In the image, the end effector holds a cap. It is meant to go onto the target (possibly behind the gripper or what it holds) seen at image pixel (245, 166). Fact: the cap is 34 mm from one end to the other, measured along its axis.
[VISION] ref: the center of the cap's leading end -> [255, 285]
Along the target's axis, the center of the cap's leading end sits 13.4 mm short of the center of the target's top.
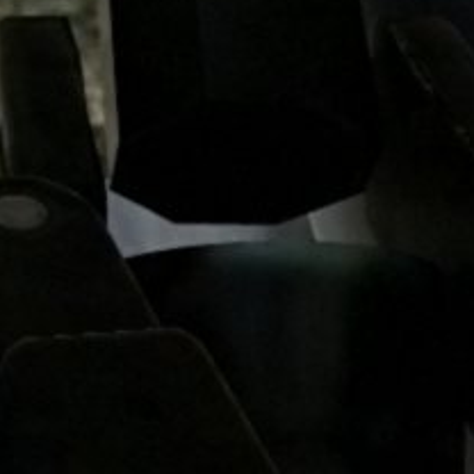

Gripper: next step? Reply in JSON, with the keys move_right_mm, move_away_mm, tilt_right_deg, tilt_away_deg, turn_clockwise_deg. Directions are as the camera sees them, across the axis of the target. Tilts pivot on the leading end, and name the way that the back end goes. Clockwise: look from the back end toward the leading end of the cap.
{"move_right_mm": 0.4, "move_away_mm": 4.6, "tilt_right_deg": 2, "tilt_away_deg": -11, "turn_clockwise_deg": 0}
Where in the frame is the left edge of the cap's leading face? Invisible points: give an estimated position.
[73, 292]
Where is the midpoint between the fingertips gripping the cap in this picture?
[216, 103]
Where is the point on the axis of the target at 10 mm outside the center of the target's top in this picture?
[258, 269]
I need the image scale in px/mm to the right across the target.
11.0
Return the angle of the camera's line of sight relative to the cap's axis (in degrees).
78
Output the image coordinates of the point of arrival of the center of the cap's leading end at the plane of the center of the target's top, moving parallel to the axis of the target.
[237, 142]
